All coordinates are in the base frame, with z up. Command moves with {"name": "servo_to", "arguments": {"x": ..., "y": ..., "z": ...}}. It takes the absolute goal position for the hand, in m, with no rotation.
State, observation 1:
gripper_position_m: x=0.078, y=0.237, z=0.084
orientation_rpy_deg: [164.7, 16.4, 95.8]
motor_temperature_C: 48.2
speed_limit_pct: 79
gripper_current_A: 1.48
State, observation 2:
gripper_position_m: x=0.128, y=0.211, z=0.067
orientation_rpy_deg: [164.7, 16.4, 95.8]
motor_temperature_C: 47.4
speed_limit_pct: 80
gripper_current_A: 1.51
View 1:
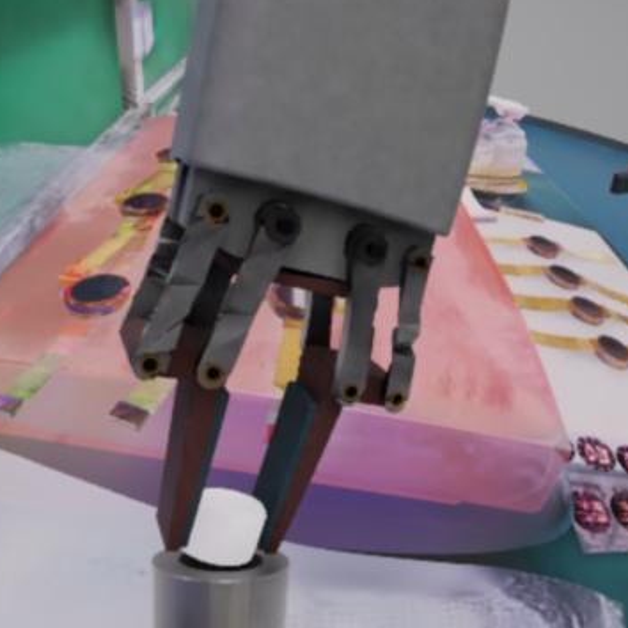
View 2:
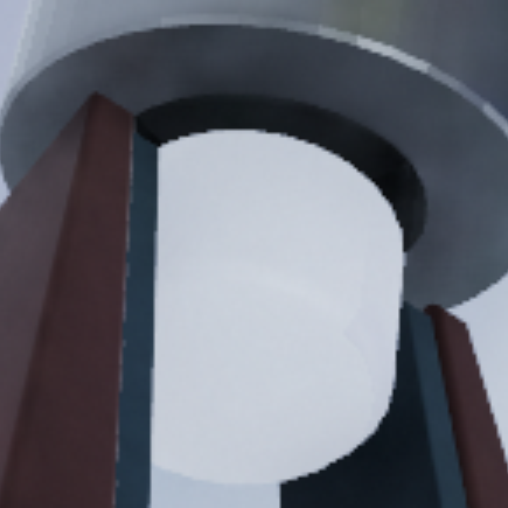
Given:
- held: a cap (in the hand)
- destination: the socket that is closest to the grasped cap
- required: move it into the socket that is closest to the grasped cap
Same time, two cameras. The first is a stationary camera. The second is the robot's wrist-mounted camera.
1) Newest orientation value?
[164.7, 16.4, 95.8]
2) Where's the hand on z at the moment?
0.067 m
